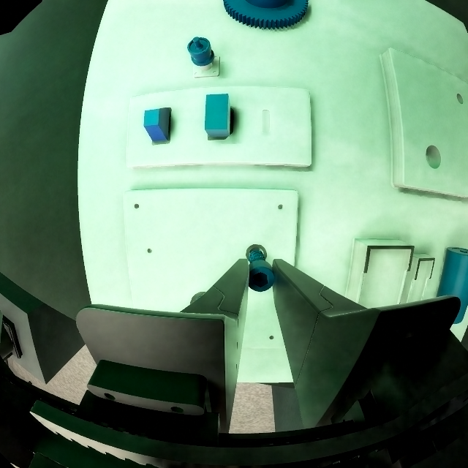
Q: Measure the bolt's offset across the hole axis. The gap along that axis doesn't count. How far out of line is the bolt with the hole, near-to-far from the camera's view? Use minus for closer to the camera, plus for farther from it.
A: -2 mm
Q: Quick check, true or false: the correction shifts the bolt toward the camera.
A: False
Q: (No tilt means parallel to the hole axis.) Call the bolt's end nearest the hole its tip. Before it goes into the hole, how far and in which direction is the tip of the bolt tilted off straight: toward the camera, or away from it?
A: 6° toward the camera
